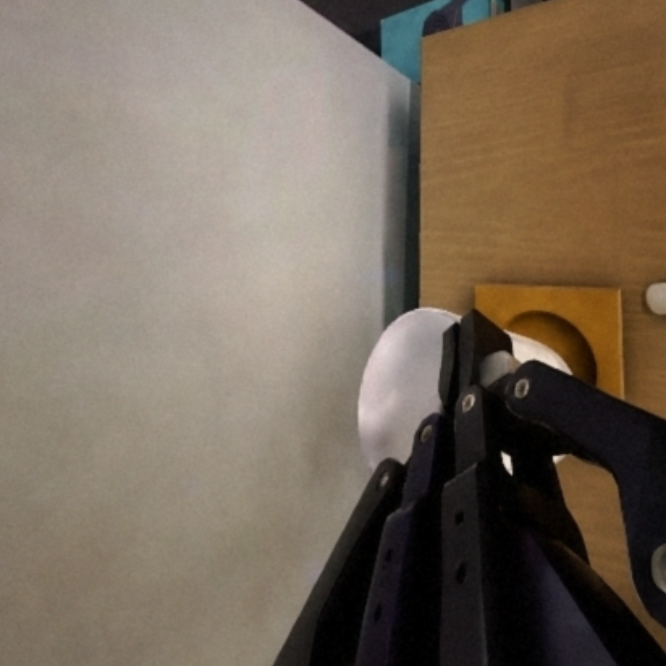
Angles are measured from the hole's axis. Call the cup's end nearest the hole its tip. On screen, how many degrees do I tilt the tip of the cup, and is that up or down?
17°, up
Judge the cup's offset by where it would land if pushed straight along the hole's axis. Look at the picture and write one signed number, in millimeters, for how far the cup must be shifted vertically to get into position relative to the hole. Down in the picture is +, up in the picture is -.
-9.3 mm
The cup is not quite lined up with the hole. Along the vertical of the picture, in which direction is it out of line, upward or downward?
Downward
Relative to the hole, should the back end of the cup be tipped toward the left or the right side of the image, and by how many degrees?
Toward the right side, 14 degrees
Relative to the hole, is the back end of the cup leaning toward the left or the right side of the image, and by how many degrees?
Toward the left side, 14 degrees
